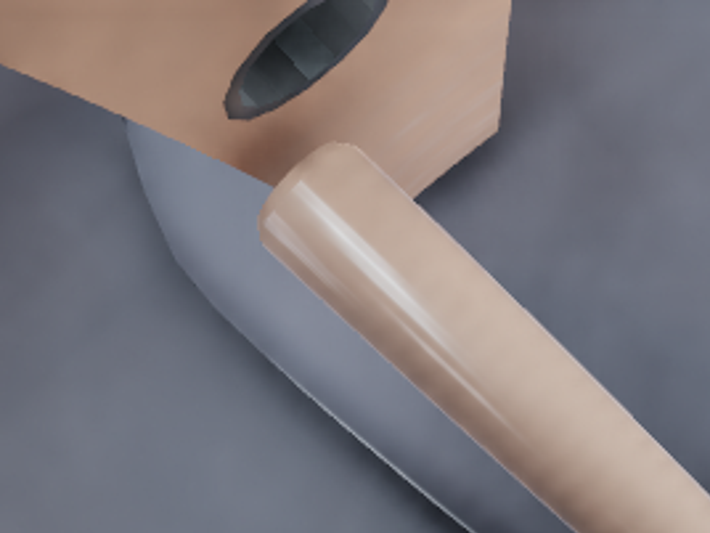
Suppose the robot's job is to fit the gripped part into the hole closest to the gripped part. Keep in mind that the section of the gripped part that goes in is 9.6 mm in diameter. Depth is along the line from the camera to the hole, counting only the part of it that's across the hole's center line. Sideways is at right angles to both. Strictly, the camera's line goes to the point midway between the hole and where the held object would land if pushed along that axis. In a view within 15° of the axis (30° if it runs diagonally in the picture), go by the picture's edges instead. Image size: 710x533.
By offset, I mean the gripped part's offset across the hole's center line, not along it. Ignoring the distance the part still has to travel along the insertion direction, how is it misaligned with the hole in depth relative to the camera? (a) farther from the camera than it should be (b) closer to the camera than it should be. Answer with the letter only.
a
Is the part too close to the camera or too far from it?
Too far
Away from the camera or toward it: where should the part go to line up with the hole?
Toward it
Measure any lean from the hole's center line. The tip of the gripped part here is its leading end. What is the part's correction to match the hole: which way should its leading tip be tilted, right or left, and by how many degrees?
Right, 5 degrees
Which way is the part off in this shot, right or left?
It's off to the left.
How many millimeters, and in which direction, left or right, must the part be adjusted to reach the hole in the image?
6.3 mm, right
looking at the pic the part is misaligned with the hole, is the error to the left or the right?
to the left
